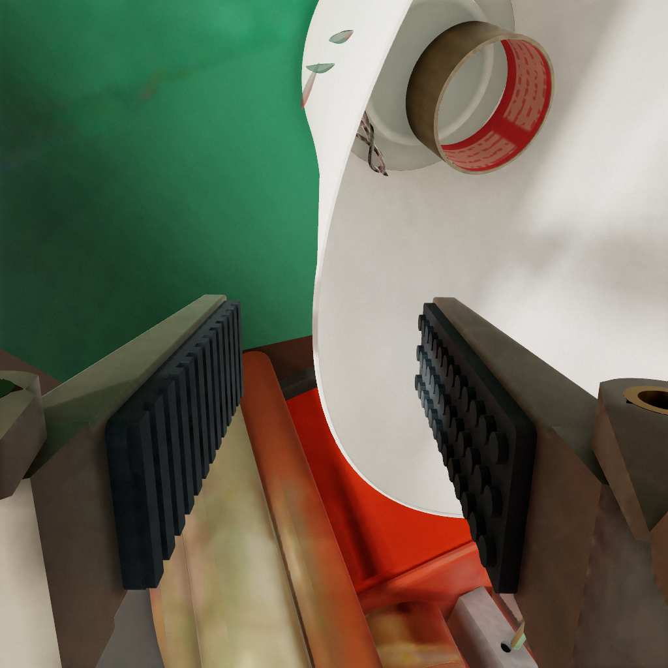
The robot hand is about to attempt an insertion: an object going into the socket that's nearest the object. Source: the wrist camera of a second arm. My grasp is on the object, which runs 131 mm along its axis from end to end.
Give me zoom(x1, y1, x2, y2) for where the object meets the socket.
zoom(470, 568, 570, 668)
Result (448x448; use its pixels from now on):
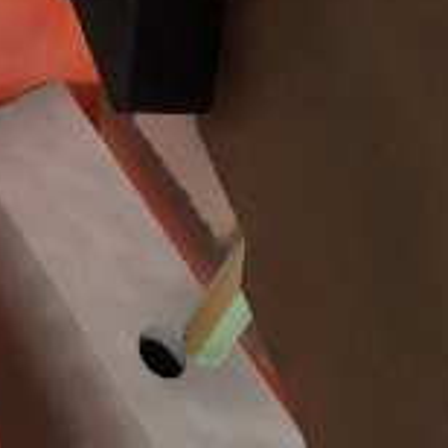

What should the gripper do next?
Tilt the object's rear end 3 deg right, pivoting on its leading end. Shift the object 4 mm left and 1 mm up in the image. Then push it straight in.
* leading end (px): [202, 343]
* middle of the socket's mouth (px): [162, 352]
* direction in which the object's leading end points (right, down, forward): [-0.02, 0.76, 0.65]
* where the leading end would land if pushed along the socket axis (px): [190, 361]
